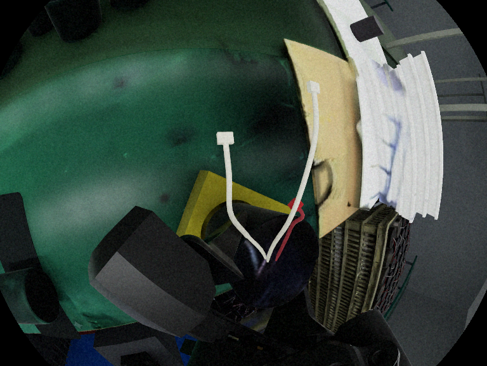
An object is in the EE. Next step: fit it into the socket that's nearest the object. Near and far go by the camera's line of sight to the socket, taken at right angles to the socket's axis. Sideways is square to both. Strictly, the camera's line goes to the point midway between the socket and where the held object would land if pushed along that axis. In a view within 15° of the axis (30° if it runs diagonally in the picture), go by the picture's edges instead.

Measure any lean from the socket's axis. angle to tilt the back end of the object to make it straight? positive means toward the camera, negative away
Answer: -9.1°
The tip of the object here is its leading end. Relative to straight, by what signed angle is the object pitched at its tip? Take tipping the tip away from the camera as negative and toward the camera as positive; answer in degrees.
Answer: -9.1°
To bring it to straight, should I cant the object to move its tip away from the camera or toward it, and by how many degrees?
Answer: Tip toward the camera, 9.1°
